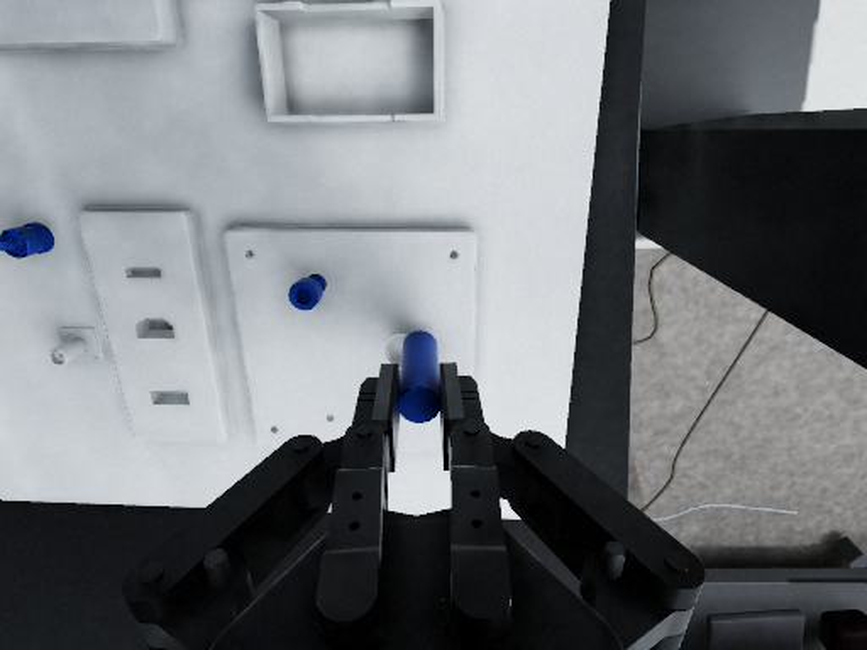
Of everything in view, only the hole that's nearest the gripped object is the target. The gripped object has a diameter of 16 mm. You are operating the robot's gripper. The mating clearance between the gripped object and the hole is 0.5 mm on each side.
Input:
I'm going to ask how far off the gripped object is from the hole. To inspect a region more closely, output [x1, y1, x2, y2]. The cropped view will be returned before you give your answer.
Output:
[360, 270, 530, 440]
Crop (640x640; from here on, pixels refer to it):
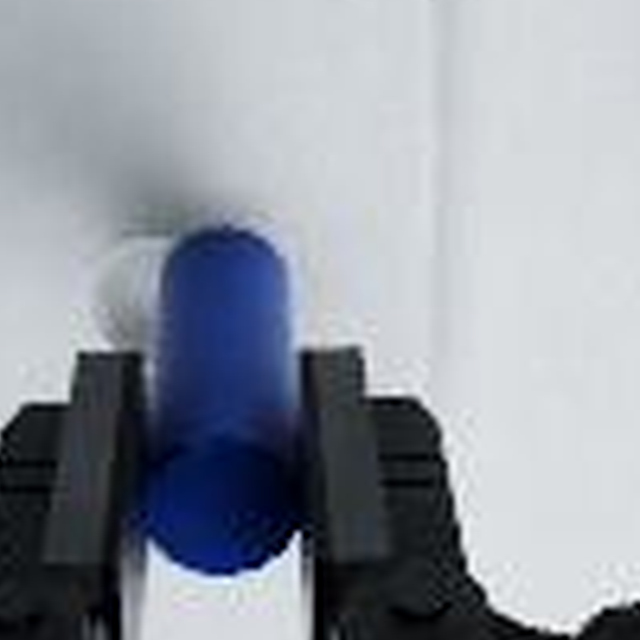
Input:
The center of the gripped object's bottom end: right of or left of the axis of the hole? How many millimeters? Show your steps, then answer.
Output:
Leading end at (224, 284), hole at (157, 302)
Gap along the axis ≈ 3.3 mm
Pushed straight in, it lands at (227, 273)
Its miss has a component of 60.2 px right
Scale that way ≈ 8.15 px/mm
Offset = 60.2 / 8.15 = 7.4 mm
Final answer: right, 7.4 mm
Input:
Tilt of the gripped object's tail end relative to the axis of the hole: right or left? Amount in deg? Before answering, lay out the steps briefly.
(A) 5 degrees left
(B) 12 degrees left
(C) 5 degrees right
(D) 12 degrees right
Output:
Leading end at (224, 284)
30 mm back along its center line: (222, 411)
If it were straight, that would be at (200, 397)
The difference has a component of 24.5 px right
At about 9.42 px/mm, that's 24.5 / 9.42 = 2.6 mm
Its tail end leans asin(2.6 / 30) = 5° that way, so its leading end points left
Final answer: C
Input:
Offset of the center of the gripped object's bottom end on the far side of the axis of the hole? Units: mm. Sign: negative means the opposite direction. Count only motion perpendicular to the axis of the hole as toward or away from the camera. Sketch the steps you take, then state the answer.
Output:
Leading end at (224, 284), hole at (157, 302)
Gap along the axis ≈ 3.3 mm
Pushed straight in, it lands at (227, 273)
Its miss has a component of 44.2 px toward the camera
Scale that way ≈ 7.44 px/mm
Offset = 44.2 / 7.44 = 5.9 mm
Final answer: -5.9
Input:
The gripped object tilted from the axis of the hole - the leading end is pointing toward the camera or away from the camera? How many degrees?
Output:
toward, 2 degrees
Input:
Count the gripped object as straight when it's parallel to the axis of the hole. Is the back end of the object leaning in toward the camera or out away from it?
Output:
away
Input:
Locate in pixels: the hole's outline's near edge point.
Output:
(173, 239)
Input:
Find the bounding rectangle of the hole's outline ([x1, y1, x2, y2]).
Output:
[88, 238, 227, 364]
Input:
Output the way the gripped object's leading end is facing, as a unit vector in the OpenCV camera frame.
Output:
[-0.02, -0.41, 0.91]
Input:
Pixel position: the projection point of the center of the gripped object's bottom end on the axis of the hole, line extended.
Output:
(154, 313)
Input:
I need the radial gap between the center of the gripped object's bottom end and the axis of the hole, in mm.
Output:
9.5 mm
